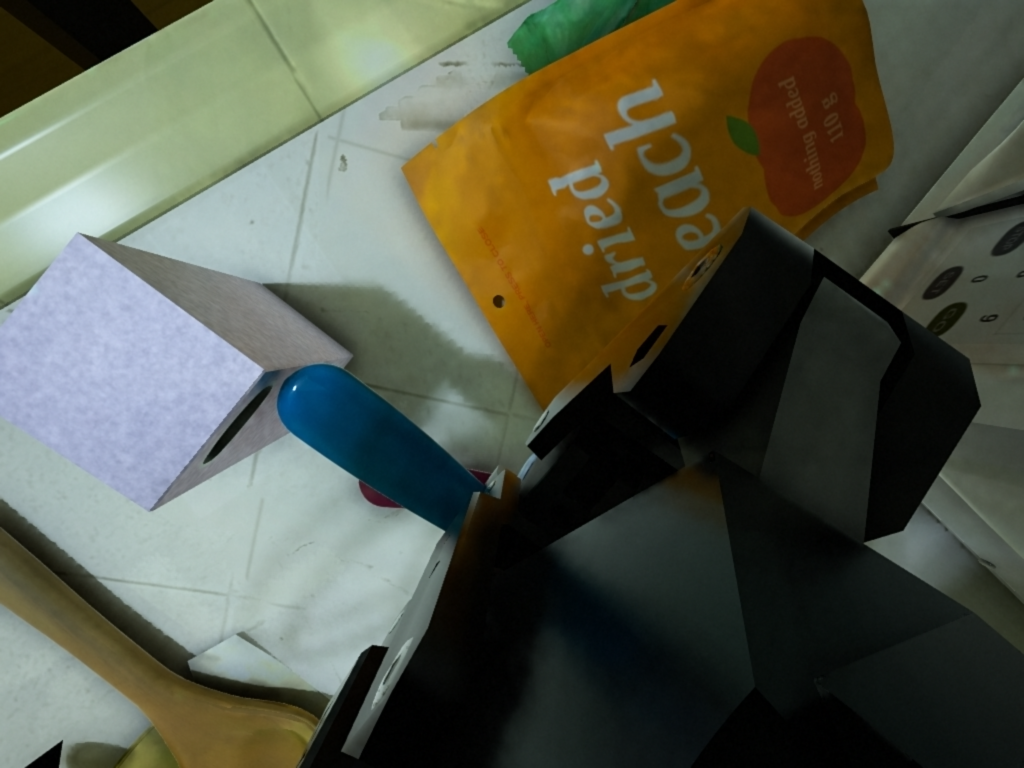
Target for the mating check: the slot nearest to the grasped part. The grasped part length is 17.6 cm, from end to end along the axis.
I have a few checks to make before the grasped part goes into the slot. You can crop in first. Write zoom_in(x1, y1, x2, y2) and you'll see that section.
zoom_in(120, 160, 510, 550)
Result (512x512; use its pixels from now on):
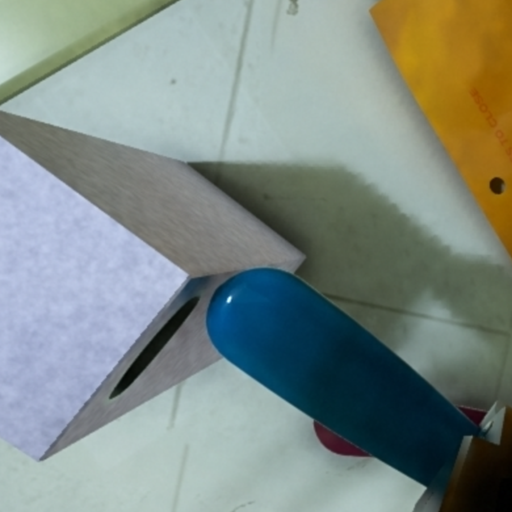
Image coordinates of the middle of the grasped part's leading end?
(219, 287)
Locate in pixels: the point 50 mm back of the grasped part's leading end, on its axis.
(410, 429)
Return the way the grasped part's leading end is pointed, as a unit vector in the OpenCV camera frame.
[-0.76, -0.63, -0.18]
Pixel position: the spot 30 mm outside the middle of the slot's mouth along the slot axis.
(275, 432)
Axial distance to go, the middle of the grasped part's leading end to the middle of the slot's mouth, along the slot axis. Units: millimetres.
3 mm
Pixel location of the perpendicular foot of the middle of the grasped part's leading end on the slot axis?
(165, 354)
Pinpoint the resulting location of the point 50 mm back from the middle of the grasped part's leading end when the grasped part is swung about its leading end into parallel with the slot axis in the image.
(411, 429)
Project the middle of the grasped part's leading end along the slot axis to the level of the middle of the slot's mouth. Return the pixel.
(208, 280)
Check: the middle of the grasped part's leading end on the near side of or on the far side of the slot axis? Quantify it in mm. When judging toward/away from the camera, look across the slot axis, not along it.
Near side, 7 mm
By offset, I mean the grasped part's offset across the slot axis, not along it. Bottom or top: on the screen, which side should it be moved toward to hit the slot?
bottom
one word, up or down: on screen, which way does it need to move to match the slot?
down
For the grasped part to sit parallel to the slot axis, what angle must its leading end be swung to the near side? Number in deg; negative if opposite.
-1
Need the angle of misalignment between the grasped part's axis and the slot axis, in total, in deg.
1°
